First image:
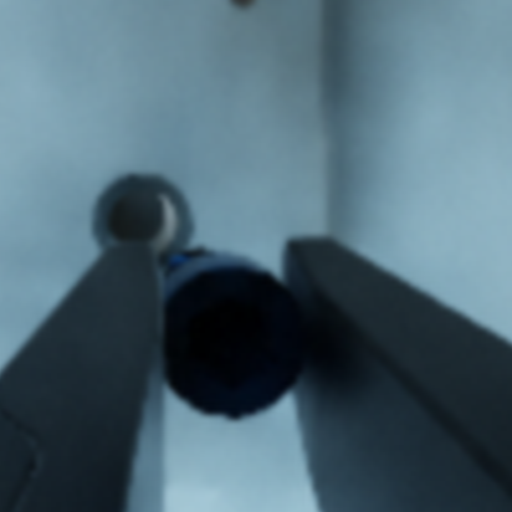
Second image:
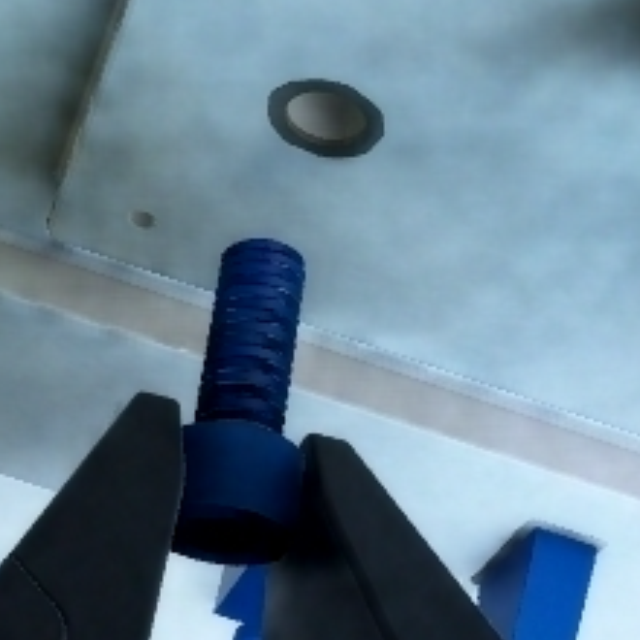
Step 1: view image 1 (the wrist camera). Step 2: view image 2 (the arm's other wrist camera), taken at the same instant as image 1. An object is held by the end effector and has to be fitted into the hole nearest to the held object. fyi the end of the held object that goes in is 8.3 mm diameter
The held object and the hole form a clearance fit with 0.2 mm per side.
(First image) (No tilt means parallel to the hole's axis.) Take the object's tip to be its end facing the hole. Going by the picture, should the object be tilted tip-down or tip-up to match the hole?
tip-up
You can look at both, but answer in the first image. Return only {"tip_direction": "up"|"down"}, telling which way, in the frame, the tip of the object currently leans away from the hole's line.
{"tip_direction": "down"}
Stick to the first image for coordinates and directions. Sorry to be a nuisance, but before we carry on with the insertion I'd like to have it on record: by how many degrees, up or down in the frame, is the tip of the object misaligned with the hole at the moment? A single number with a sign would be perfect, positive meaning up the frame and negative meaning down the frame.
-2°
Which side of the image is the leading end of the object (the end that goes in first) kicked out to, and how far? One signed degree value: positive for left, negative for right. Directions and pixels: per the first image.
-5°
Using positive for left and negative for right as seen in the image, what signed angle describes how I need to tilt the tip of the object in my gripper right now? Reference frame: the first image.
5°
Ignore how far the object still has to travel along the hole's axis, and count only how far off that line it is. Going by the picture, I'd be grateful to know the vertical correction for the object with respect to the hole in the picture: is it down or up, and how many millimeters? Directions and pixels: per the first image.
Up, 3.4 mm
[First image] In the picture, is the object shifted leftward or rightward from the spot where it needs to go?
It's shifted rightward.
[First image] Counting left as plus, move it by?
3.4 mm
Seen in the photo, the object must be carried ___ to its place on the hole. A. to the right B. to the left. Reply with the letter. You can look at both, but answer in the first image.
B
